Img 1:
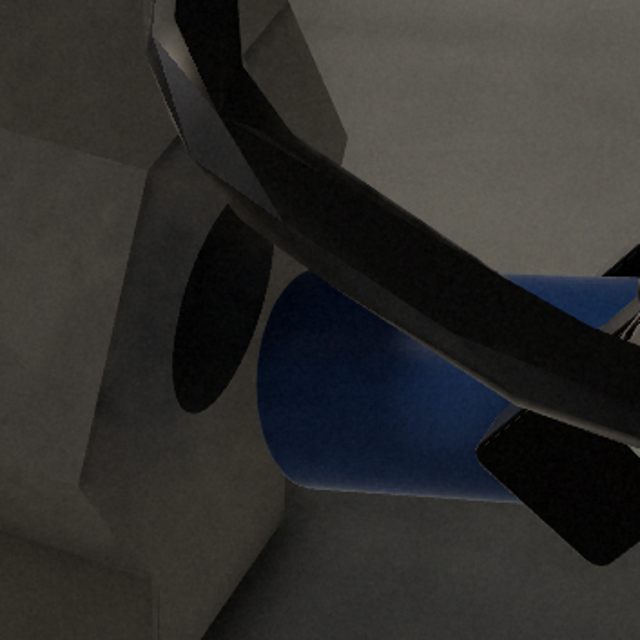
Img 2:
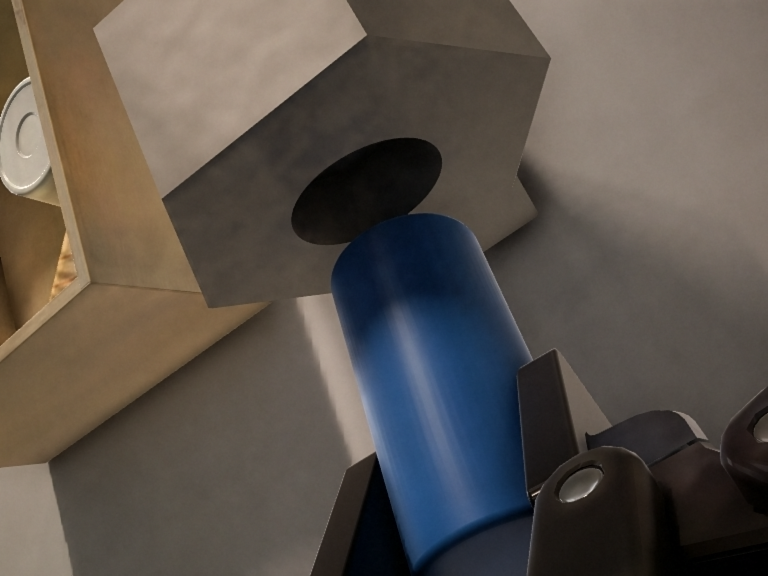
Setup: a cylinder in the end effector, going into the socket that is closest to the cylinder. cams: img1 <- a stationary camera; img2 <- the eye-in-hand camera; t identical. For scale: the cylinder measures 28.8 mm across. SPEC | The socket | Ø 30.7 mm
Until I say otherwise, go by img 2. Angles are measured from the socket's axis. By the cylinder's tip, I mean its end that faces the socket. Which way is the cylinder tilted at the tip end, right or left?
Right

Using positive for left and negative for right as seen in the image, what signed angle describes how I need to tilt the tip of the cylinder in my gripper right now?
6°

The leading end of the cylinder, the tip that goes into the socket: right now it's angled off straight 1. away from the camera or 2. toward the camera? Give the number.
1

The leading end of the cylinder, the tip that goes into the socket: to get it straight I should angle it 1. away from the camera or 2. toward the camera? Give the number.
2

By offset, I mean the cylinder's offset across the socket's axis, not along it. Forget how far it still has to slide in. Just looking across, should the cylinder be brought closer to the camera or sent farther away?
closer
